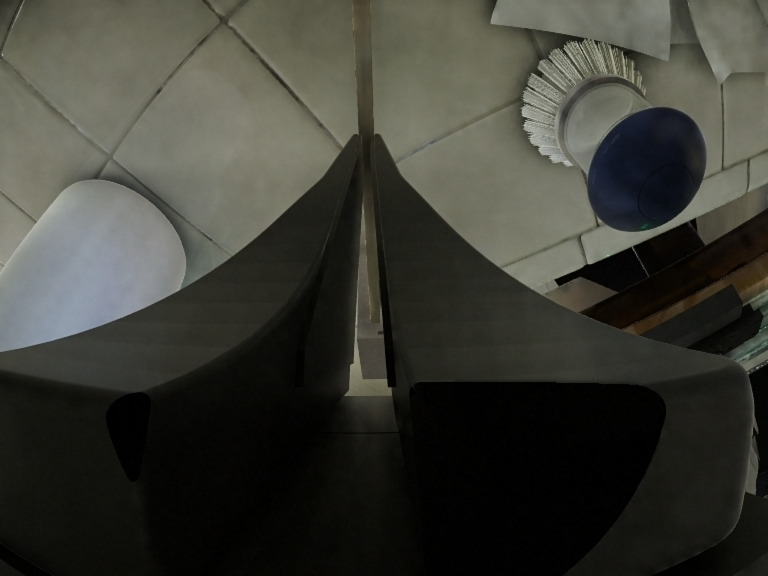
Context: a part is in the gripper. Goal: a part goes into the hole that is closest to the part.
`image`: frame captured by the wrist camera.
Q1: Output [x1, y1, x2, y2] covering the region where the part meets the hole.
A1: [340, 270, 440, 370]
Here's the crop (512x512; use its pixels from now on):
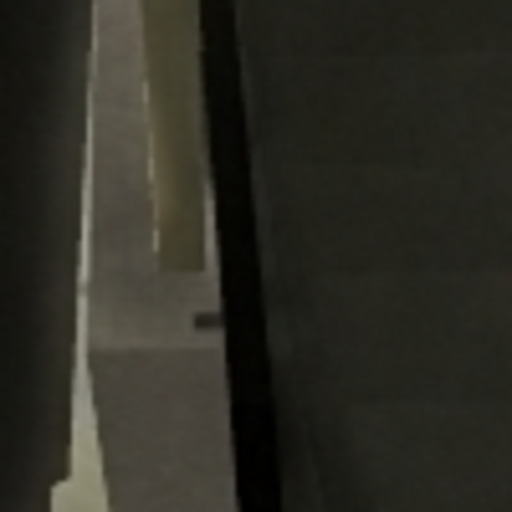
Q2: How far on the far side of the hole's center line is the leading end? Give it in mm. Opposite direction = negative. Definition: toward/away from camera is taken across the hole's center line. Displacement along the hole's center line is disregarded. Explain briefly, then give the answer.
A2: Leading end at (181, 267), hole at (219, 321)
Gap along the axis ≈ 7.1 mm
Pushed straight in, it lands at (184, 305)
Its miss has a component of 17.3 px away from the camera
Scale that way ≈ 7.99 px/mm
Offset = 17.3 / 7.99 = 2.2 mm
Answer: 2.2
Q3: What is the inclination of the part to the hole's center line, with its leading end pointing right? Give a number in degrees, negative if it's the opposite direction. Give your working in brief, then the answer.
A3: Leading end at (181, 267)
30 mm back along its center line: (172, 82)
If it were straight, that would be at (170, 76)
The difference has a component of 1.6 px right
At about 11.19 px/mm, that's 1.6 / 11.19 = 0.1 mm
Its back end leans asin(0.1 / 30) = 0° that way
Answer: 0
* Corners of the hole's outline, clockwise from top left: (192, 314), (245, 312), (246, 328), (193, 330)
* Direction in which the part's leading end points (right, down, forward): [0.01, 0.62, 0.78]
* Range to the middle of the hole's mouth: 20.1 cm
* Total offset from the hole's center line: 4.2 mm
